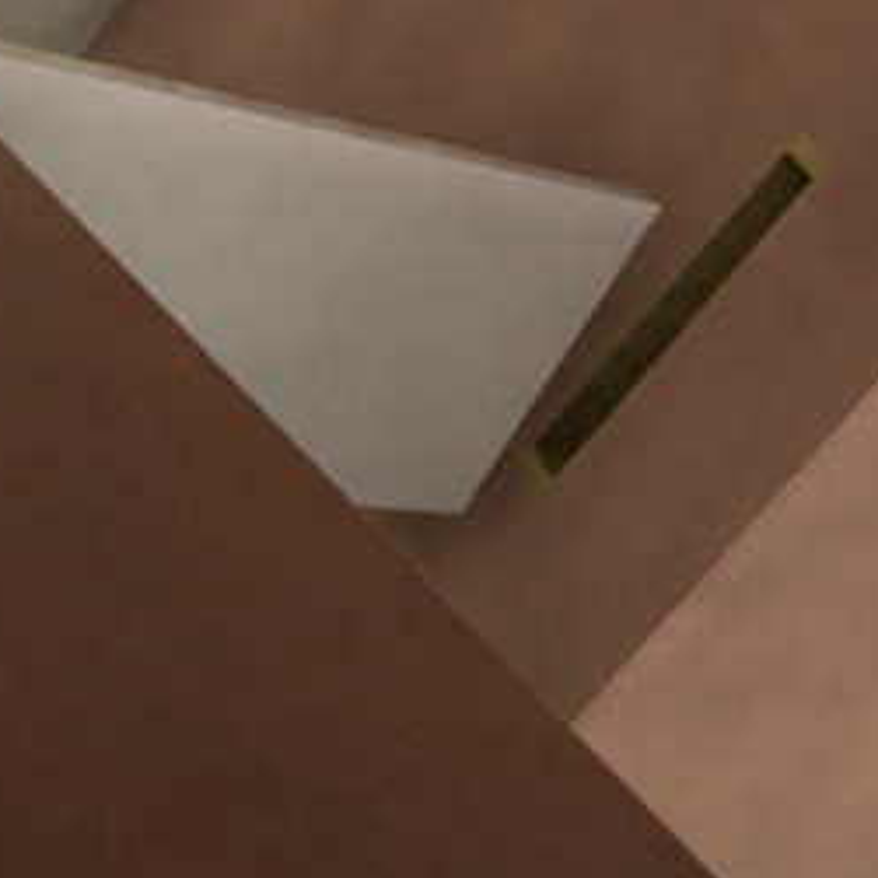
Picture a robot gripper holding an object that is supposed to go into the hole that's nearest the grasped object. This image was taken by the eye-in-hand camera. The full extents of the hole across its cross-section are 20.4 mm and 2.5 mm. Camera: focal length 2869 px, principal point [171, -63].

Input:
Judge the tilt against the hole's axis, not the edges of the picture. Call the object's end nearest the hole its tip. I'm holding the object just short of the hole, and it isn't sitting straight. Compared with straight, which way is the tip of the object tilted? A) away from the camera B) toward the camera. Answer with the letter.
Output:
A

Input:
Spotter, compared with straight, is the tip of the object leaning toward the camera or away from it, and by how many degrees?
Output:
Away from the camera, 12°

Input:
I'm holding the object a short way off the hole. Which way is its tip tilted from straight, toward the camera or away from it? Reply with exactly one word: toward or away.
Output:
away

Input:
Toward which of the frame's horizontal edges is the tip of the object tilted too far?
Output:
Toward the top edge

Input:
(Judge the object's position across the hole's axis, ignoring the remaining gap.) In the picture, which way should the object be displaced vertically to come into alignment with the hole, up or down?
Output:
Up

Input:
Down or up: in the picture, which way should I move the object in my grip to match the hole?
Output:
up

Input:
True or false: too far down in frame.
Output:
True

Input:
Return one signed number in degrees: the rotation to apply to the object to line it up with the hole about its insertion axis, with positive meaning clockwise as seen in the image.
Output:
6
